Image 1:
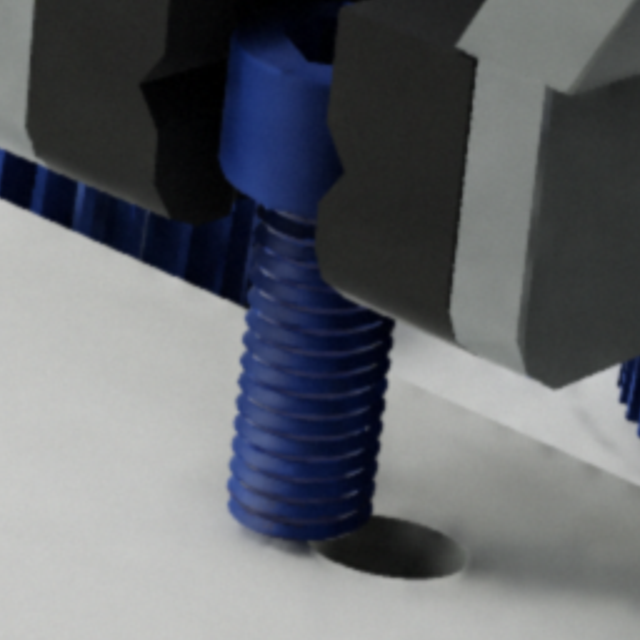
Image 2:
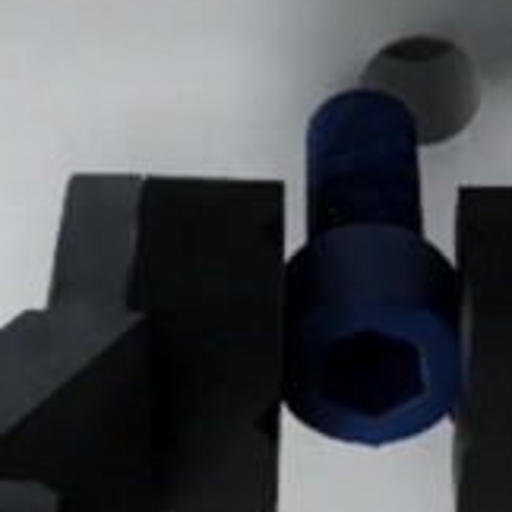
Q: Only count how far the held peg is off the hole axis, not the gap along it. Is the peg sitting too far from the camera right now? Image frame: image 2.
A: Yes

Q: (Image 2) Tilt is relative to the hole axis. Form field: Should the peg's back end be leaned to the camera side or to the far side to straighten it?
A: The back end should be leaned 5.9° to the camera side.

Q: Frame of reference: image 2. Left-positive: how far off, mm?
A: 4.6 mm

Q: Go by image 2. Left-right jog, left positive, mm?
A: -4.6 mm

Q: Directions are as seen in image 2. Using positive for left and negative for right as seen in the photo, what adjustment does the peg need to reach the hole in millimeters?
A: -4.6 mm
